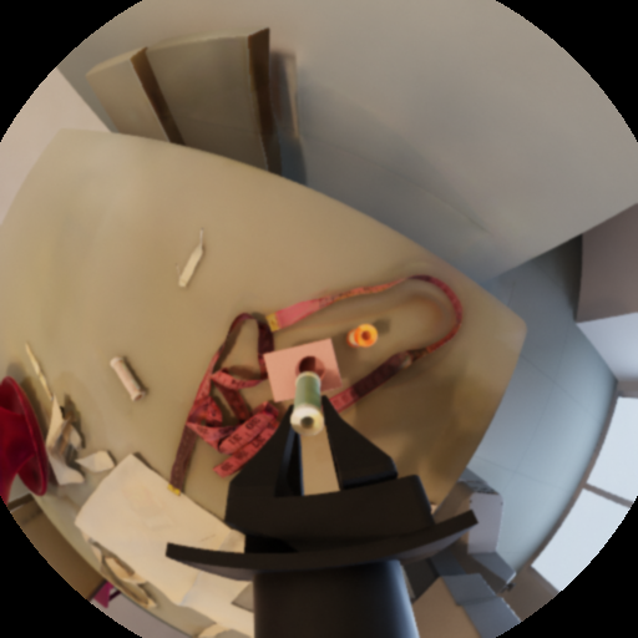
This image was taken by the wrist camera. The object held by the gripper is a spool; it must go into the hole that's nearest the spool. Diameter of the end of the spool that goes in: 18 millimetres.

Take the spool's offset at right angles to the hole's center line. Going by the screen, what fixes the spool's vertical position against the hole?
Bring it higher
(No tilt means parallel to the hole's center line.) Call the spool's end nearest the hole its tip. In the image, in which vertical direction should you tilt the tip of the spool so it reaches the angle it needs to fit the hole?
Down
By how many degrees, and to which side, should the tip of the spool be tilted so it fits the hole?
2° to the right
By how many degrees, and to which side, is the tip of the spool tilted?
2° to the left
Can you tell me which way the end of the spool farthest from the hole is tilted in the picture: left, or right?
Right
